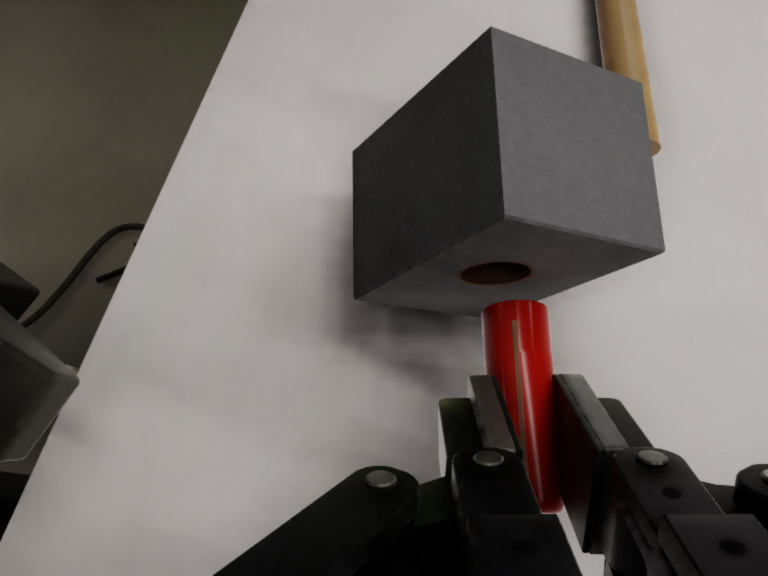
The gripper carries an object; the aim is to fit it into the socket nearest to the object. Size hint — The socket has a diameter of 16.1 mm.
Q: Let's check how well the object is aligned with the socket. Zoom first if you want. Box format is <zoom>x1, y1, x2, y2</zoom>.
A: <zoom>380, 200, 680, 500</zoom>
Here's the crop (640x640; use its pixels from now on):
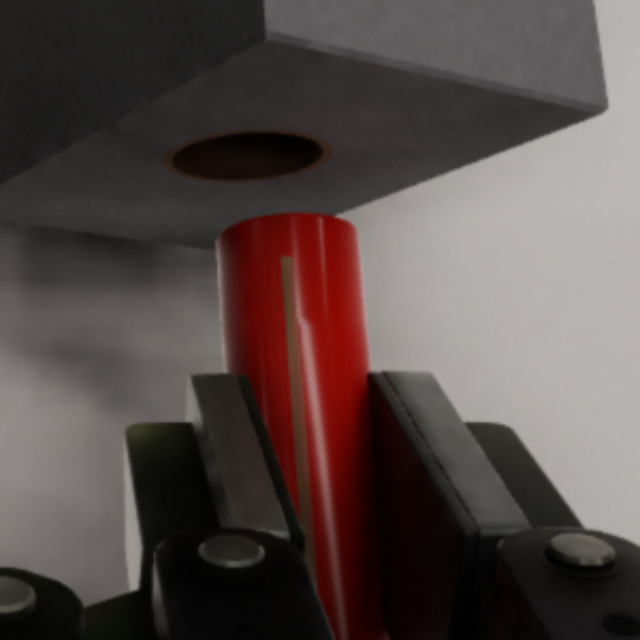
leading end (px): [286, 235]
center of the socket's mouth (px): [247, 157]
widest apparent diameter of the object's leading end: 143 px
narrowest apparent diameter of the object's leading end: 46 px
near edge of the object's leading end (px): [285, 211]
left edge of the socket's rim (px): [171, 162]
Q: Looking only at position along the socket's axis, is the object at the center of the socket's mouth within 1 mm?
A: no
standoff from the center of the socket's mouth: 7.0 mm
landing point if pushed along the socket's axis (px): [282, 175]
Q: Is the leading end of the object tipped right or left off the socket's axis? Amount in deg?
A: left, 0.1°
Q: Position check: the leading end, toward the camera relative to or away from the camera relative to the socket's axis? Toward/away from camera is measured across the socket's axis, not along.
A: away
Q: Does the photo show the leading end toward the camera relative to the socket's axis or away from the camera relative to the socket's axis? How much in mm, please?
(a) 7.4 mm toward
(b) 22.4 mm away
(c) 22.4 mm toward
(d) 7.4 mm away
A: d
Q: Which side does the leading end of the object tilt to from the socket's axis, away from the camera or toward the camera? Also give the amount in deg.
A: away, 3.8°
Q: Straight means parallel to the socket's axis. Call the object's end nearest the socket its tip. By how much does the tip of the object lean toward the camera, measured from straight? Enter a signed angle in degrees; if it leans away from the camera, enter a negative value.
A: -3.8°
